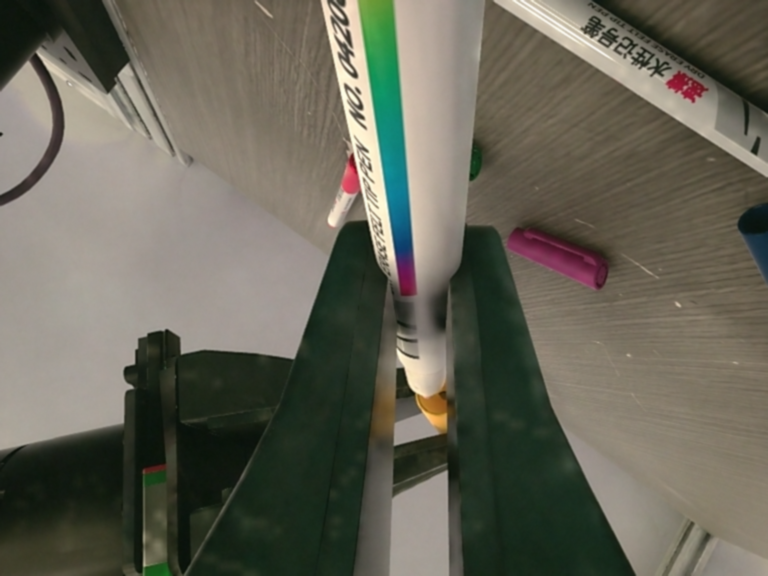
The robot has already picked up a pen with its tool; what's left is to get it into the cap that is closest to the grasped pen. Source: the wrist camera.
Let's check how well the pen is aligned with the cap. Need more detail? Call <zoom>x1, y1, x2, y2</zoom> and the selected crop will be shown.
<zoom>360, 330, 480, 450</zoom>
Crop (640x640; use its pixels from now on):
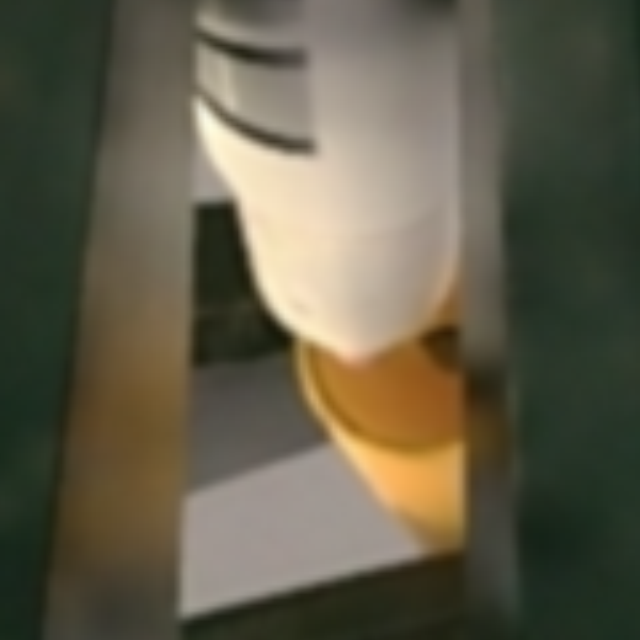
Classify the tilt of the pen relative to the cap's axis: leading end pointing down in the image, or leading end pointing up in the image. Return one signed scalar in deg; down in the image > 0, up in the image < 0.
1
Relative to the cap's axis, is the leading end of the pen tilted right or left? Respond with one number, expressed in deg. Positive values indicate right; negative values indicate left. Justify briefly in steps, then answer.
Leading end at (360, 346)
30 mm back along its center line: (348, 149)
If it were straight, that would be at (238, 173)
The difference has a component of 109.3 px right
At about 27.9 px/mm, that's 109.3 / 27.9 = 3.9 mm
Its rear end leans asin(3.9 / 30) = 7° that way, so its leading end points left
Answer: -7
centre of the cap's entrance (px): (415, 340)
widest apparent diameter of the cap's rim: 205 px
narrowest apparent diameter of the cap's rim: 199 px
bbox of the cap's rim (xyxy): [314, 240, 517, 442]
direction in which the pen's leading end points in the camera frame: [0.08, 0.40, 0.91]
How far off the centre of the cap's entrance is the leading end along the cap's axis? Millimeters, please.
Hard to tell when looking along the axis: about 0 to 9 mm. A side view would settle it.
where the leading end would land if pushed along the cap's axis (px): (363, 351)
